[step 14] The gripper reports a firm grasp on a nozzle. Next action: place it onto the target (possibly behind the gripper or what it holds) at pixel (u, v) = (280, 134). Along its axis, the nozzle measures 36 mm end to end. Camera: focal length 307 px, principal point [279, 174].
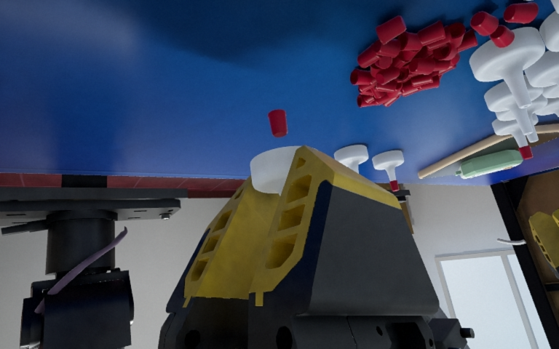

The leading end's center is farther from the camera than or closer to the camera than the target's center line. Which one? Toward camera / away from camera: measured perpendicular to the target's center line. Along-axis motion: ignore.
Farther

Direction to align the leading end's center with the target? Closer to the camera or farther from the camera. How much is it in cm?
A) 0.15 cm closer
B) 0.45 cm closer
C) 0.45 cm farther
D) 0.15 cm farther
B

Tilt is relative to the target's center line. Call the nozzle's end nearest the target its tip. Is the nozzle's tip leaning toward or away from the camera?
It's leaning away from the camera.

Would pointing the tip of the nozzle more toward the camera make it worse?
No

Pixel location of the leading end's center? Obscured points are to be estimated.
[285, 160]

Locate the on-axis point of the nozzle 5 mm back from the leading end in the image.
[287, 170]

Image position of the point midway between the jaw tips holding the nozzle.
[287, 163]

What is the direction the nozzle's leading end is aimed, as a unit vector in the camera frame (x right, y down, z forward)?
[-0.13, -0.95, 0.30]

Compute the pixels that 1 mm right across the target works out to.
2.2

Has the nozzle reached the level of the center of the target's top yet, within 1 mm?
No

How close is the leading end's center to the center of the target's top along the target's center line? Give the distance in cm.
1.07 cm

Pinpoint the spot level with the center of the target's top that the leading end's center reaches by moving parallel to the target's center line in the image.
[281, 138]
